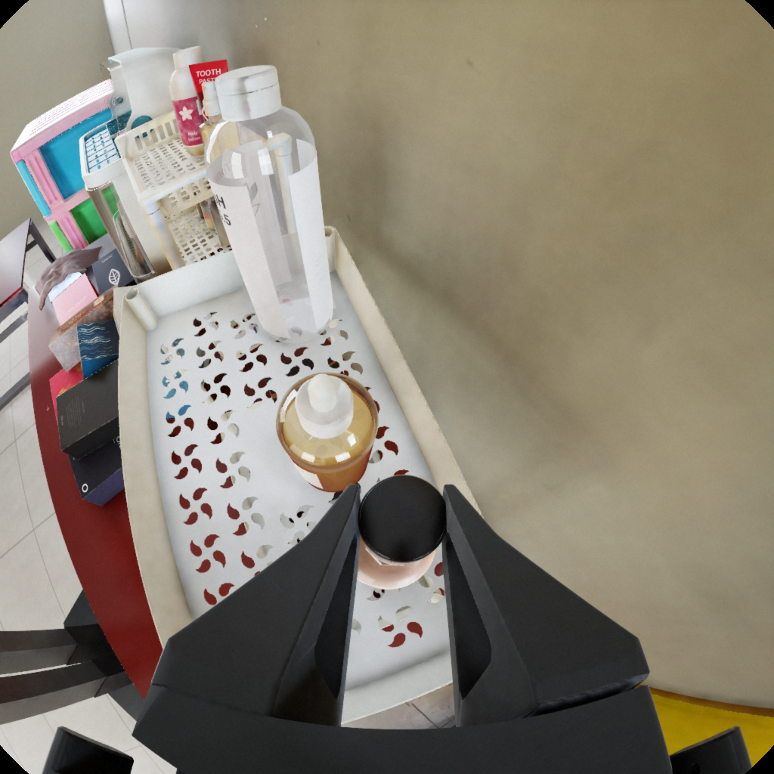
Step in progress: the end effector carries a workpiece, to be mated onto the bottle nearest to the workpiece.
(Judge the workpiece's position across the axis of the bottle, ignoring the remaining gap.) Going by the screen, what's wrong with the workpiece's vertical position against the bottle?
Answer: It's high

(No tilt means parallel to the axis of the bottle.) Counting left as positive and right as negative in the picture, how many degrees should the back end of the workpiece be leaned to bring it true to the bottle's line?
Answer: -6°

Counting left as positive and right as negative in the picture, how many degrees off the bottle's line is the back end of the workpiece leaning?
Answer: 6°

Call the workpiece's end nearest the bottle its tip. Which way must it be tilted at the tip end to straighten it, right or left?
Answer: left

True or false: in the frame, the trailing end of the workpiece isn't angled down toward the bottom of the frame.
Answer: True
